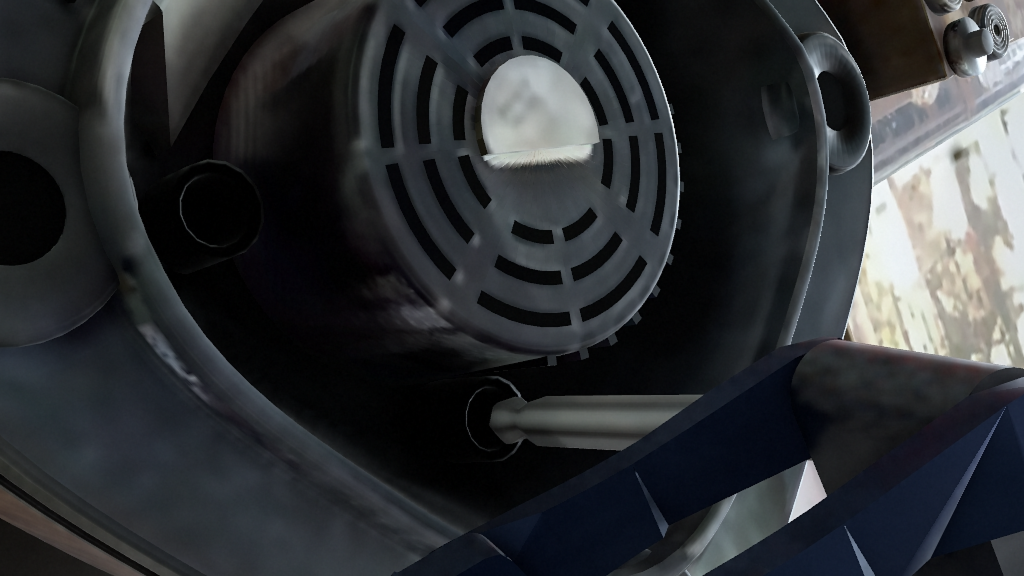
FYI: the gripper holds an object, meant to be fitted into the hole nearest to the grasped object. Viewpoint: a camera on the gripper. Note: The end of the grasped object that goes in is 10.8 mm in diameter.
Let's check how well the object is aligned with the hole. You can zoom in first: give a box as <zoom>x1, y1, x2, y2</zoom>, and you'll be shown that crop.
<zoom>410, 330, 610, 530</zoom>
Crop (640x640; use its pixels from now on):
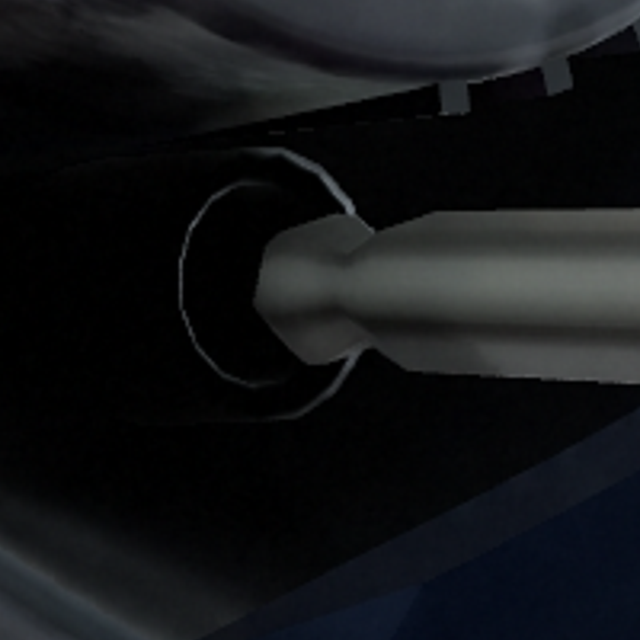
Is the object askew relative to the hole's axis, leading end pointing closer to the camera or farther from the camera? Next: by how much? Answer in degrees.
5° farther
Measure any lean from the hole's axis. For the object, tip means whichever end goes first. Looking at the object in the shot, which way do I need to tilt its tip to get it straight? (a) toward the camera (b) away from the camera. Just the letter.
a
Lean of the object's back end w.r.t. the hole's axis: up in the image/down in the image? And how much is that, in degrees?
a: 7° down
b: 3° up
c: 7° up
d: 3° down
d
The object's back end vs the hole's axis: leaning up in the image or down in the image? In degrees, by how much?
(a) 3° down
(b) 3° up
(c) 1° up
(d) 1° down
a
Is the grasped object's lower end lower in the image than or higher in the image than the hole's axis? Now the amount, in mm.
0.4 mm lower
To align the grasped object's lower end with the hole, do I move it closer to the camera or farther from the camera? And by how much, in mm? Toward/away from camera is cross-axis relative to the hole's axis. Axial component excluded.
0.2 mm farther
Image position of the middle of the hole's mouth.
[268, 283]
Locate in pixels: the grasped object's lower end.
[291, 287]
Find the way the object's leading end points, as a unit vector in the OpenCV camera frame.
[-0.57, 0.08, 0.81]
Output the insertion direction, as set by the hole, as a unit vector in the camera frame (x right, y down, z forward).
[-0.64, 0.13, 0.76]
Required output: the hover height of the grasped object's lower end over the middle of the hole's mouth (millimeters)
2.9
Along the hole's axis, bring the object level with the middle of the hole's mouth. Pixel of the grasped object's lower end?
[266, 289]
